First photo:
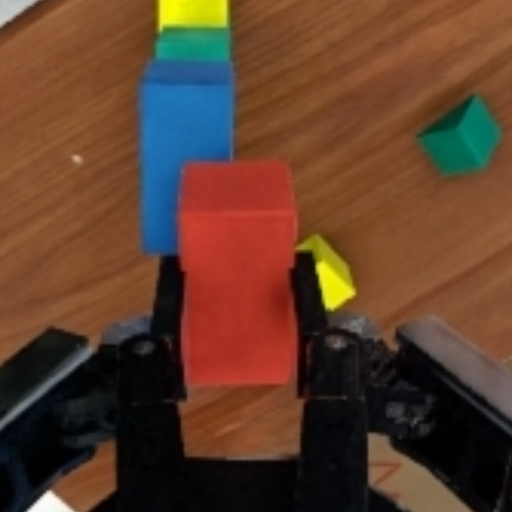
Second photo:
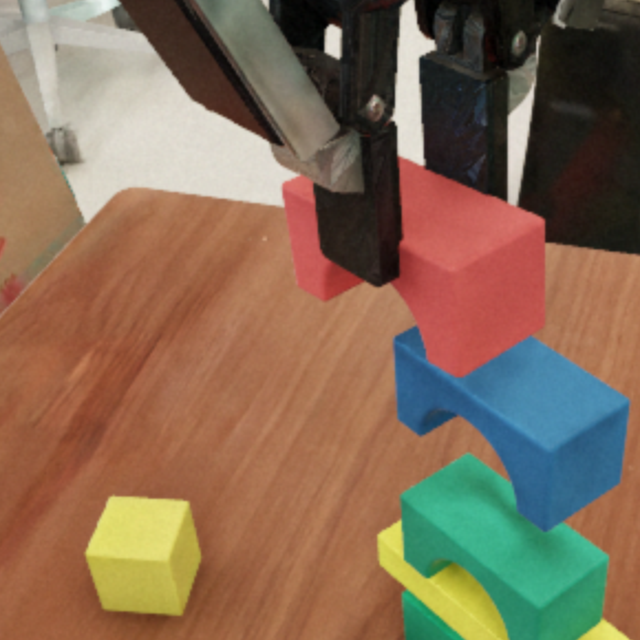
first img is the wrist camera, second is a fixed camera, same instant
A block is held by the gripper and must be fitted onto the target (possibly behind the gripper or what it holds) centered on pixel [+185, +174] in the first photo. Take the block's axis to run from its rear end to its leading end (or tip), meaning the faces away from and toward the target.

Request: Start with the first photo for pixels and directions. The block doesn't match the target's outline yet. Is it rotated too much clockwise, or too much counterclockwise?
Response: It's rotated too much counterclockwise.
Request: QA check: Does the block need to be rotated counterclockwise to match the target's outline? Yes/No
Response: No
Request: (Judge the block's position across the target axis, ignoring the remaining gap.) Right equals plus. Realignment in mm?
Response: -16.6 mm
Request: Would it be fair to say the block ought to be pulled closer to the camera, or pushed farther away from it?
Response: pulled
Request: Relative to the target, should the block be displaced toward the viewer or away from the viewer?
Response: Toward the viewer
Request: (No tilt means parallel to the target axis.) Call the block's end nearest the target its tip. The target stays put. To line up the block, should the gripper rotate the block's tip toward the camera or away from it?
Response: Rotate the tip 3° away from the camera.
